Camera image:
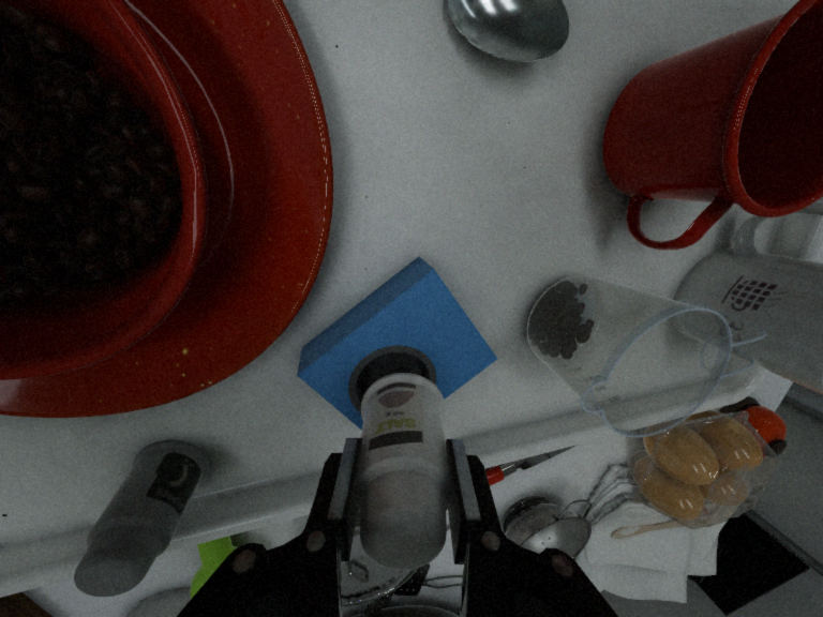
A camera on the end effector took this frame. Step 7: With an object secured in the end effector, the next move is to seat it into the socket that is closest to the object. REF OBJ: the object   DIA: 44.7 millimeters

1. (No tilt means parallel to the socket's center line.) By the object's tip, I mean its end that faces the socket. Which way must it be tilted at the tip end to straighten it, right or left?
left

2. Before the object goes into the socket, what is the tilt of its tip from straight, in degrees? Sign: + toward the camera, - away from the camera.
-3°

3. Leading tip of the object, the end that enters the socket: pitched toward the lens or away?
Away

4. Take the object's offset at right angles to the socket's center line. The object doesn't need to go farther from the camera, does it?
Yes, it does.

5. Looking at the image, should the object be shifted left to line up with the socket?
Yes

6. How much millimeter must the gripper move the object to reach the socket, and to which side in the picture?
1.4 mm to the left
